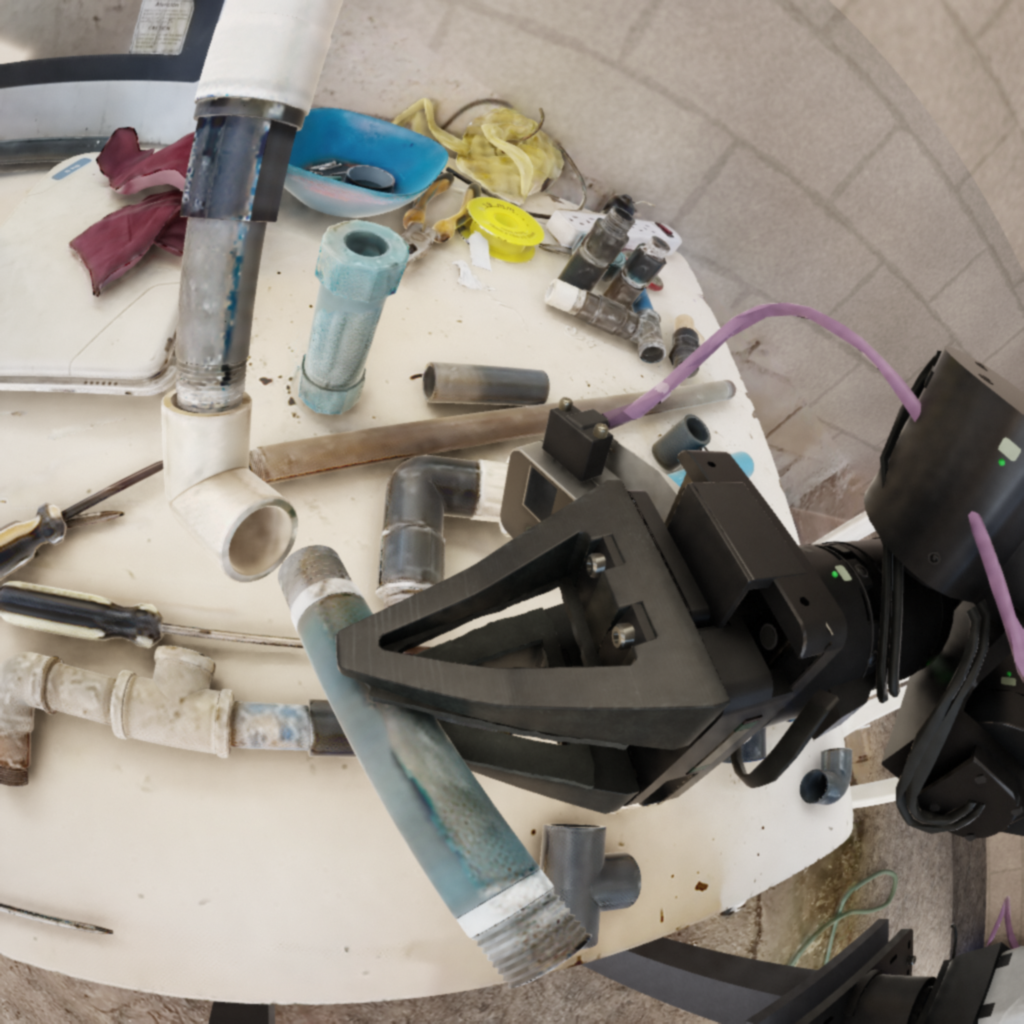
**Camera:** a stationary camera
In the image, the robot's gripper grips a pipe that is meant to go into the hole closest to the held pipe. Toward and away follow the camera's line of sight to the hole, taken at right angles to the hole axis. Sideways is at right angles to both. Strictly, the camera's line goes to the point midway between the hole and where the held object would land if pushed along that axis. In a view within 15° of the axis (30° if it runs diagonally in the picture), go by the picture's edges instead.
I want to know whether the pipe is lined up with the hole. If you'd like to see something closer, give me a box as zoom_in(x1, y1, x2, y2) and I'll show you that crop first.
zoom_in(240, 420, 630, 810)
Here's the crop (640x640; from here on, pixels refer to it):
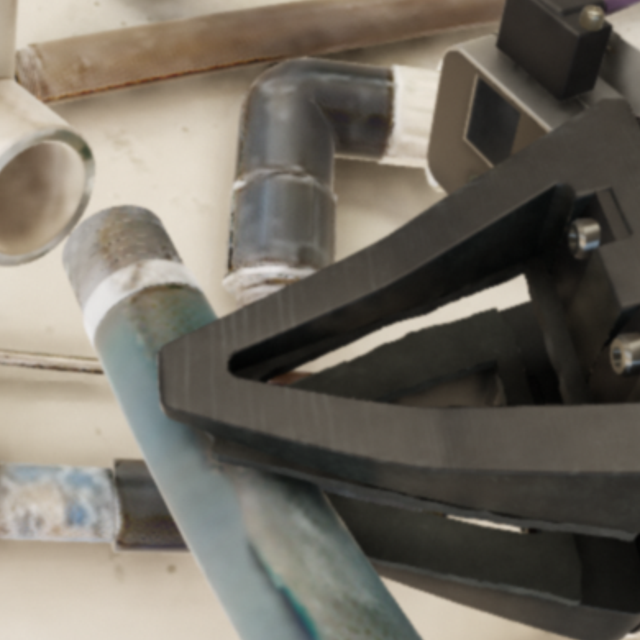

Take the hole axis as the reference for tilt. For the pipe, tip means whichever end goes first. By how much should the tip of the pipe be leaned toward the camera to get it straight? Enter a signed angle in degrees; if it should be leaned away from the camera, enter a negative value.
9°

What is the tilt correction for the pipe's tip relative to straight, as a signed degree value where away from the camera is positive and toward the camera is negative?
-9°

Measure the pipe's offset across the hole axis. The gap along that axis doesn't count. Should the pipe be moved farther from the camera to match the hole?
No

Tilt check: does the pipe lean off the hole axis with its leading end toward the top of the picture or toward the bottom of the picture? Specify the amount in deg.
Up, 19°

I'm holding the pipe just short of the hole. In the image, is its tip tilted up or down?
Up
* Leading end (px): (113,246)
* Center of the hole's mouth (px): (34,199)
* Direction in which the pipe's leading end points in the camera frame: [-0.56, -0.61, 0.56]
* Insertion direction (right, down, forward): [-0.82, -0.46, 0.35]
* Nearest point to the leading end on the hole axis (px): (56,219)
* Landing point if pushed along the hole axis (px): (91,228)
